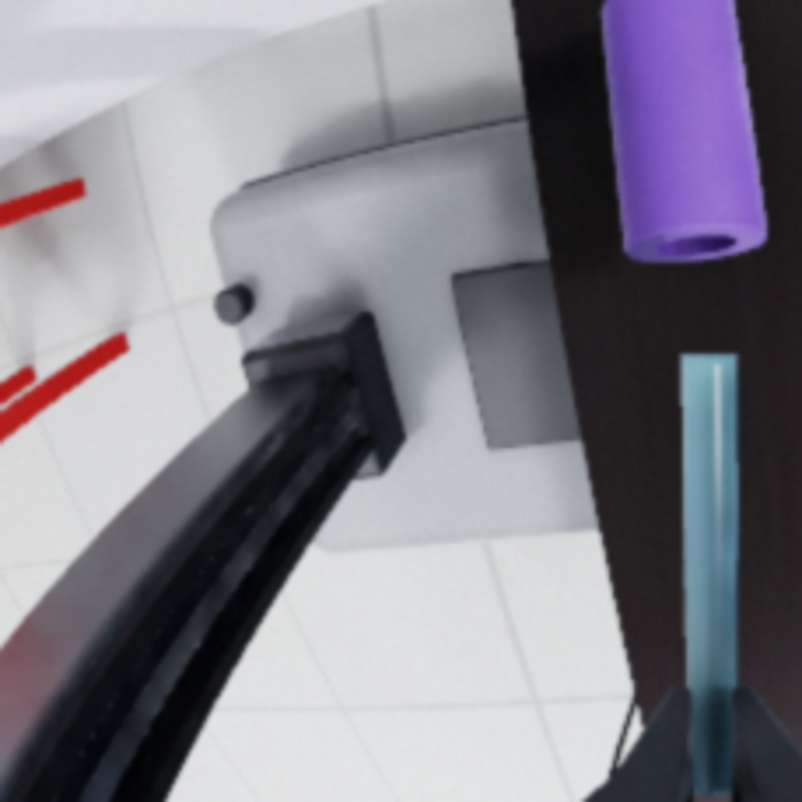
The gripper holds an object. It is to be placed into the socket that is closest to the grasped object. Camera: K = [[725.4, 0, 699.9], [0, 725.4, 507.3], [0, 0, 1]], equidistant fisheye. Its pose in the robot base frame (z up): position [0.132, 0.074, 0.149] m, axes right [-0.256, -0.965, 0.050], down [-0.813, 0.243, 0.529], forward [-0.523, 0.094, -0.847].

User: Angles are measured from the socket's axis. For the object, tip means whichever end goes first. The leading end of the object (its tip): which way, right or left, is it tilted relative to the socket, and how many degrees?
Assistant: Right, 5.9°

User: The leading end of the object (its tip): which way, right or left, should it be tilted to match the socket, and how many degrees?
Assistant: Left, 5.9°
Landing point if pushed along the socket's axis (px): [696, 246]
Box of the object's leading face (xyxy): [681, 354, 736, 355]
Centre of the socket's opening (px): [696, 246]

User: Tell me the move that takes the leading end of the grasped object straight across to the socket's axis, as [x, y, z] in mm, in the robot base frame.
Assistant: [0.2, 0.0, 0.4]
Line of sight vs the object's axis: 89.2°

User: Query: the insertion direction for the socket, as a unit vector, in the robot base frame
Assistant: [0.90, -0.14, -0.42]
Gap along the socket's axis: 16 mm

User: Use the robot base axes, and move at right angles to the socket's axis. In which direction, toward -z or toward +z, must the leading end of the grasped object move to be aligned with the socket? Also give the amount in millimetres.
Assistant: Hard to tell from this view: somewhere between 4 mm -z and 7 mm +z. I'd look again from closer, or from another side.
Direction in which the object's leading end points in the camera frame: [-0.01, -0.98, -0.20]
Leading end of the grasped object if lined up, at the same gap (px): [708, 354]
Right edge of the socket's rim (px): [738, 241]
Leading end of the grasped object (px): [709, 354]

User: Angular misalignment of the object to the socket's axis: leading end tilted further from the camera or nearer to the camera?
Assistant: Nearer

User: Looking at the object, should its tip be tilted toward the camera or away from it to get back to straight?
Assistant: away

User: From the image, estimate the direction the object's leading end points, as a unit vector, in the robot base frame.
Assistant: [0.90, -0.25, -0.35]
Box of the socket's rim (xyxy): [655, 235, 737, 255]
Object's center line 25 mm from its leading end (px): [710, 529]
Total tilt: 7.0°
